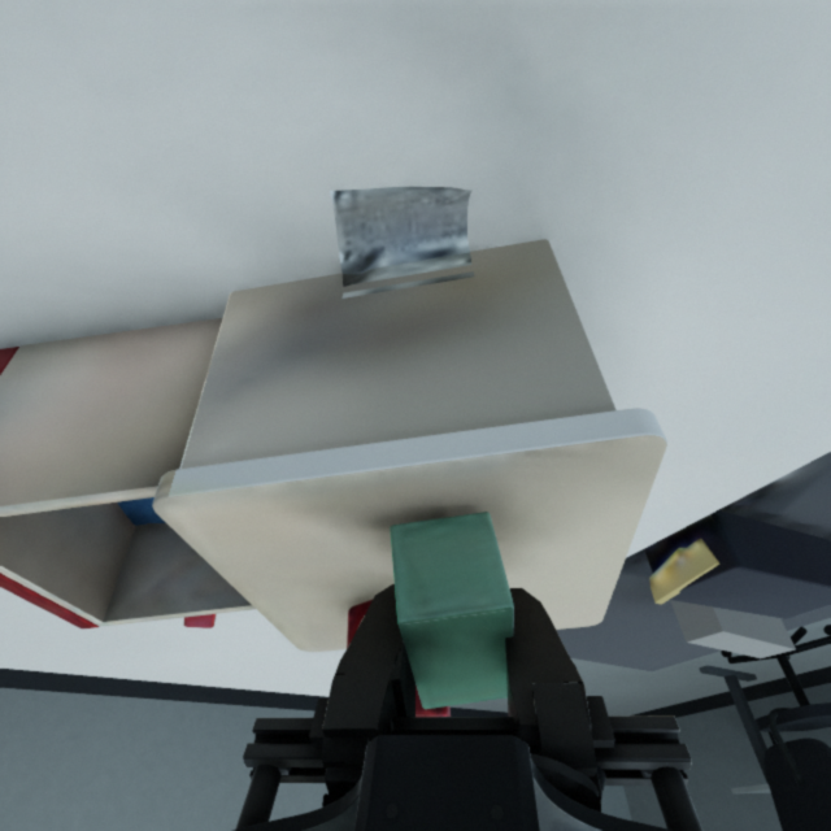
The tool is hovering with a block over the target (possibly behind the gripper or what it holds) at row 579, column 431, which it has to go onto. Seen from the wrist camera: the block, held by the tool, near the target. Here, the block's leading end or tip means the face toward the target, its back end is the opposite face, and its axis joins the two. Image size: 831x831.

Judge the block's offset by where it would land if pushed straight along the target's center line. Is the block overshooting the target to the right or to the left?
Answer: right
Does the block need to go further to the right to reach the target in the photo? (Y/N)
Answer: N
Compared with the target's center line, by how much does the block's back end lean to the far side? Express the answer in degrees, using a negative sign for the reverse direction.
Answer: -8
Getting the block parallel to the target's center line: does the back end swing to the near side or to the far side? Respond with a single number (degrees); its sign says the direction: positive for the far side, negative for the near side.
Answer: 8
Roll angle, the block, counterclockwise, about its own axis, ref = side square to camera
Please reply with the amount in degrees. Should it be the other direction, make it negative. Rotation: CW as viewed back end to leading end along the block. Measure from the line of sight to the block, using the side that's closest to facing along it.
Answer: -1
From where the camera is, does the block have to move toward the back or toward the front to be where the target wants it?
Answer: back
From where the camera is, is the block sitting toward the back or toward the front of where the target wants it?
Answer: front
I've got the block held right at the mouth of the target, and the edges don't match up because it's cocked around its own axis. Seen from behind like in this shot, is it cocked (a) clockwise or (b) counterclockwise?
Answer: a
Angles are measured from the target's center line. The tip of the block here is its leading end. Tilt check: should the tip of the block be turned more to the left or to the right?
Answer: right
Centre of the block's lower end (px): [446, 571]
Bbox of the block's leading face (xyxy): [389, 508, 492, 620]
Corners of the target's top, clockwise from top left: [133, 497], [686, 430], [600, 626], [302, 654]
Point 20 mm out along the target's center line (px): [435, 633]
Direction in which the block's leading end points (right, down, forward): [-0.09, -0.65, 0.76]
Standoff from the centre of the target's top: 9.2 mm
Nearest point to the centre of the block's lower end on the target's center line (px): [433, 603]
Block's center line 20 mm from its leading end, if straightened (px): [452, 634]
